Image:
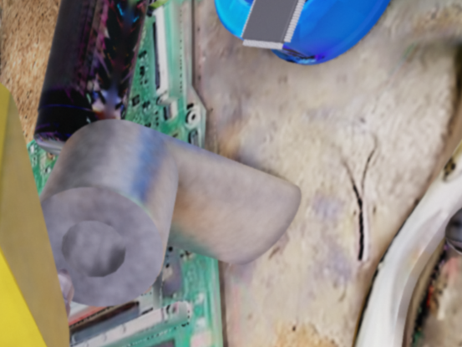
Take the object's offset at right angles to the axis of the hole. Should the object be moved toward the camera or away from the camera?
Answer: toward the camera
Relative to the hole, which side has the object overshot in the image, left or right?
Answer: Left
